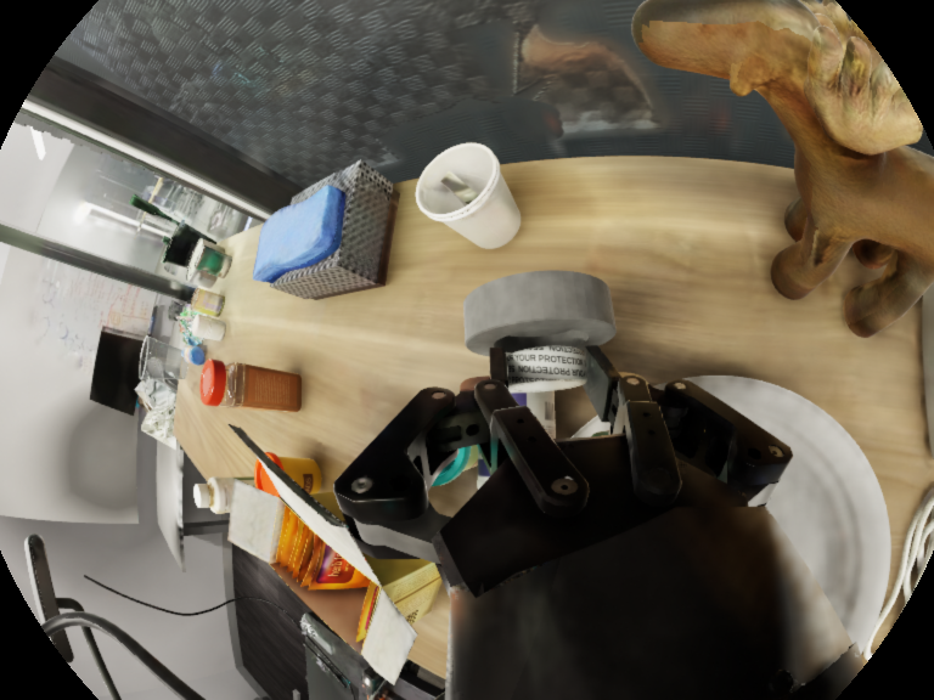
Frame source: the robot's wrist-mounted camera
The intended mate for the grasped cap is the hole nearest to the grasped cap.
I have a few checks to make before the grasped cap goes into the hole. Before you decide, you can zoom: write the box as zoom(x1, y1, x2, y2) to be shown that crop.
zoom(460, 280, 650, 470)
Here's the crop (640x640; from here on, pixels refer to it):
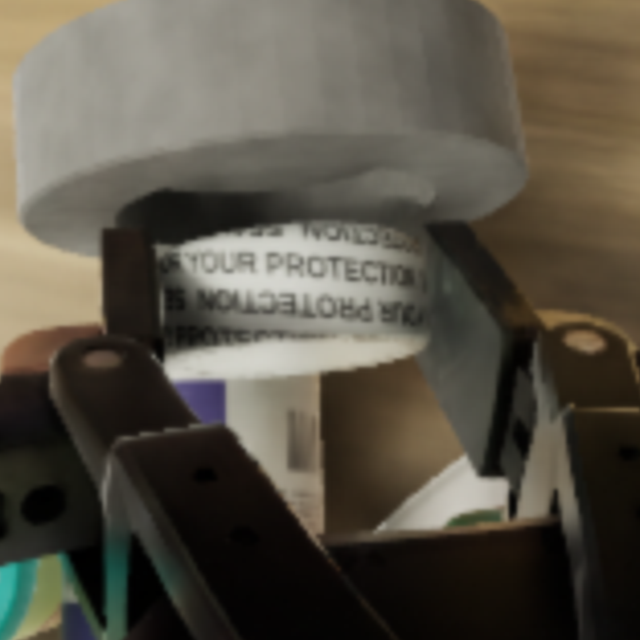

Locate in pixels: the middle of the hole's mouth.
(275, 212)

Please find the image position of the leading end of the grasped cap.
(284, 254)

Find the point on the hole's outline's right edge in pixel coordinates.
(433, 197)

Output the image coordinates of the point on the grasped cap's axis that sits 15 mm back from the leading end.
(292, 357)

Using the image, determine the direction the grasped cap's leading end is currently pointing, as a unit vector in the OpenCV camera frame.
[-0.03, -0.97, 0.25]

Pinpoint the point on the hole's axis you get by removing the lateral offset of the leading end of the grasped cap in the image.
(278, 248)

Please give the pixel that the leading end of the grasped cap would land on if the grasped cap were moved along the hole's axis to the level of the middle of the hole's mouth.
(281, 218)

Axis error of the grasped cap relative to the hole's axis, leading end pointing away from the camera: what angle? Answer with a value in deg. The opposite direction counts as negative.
1.2

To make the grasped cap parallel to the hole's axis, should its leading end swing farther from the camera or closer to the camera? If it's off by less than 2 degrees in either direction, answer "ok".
ok

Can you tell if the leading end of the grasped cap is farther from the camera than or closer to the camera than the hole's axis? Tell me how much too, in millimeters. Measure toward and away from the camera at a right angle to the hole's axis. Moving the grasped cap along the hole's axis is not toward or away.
Hard to tell from this view: probably between 1 mm farther and 12 mm farther. I'd look again from closer, or from another side.
